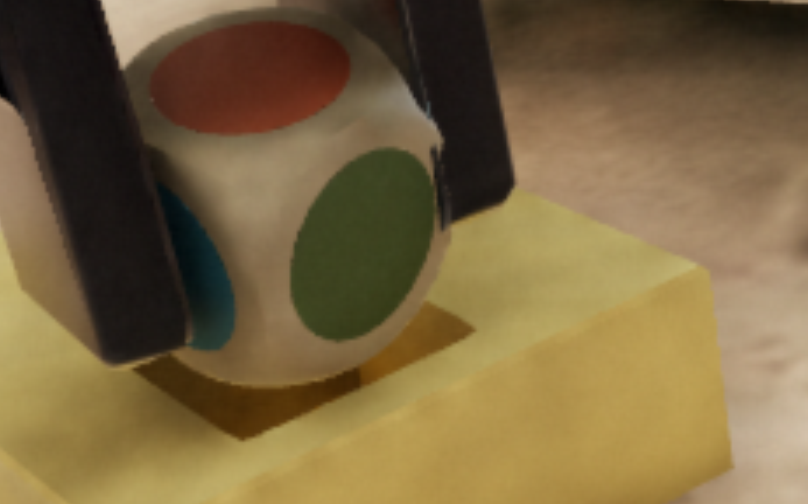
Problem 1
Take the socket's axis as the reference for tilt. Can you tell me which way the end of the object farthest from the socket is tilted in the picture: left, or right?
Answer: Right
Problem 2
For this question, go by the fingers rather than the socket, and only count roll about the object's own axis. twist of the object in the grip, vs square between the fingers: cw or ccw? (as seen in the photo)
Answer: ccw
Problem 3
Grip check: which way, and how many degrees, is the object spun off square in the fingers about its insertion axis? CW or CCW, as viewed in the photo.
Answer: CCW 15.3°
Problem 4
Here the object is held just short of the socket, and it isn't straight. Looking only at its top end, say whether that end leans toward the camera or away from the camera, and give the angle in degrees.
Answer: Toward the camera, 11.8°
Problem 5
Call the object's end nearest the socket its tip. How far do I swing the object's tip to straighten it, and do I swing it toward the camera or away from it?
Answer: 11.8°, toward the camera
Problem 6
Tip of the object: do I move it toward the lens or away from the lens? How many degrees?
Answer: Toward the lens, 11.8°
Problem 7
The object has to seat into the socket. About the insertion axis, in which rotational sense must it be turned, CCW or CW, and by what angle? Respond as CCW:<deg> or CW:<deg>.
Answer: CW:10.7
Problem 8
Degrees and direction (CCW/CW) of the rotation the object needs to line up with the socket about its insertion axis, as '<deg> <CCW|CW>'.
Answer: 10.7 CW
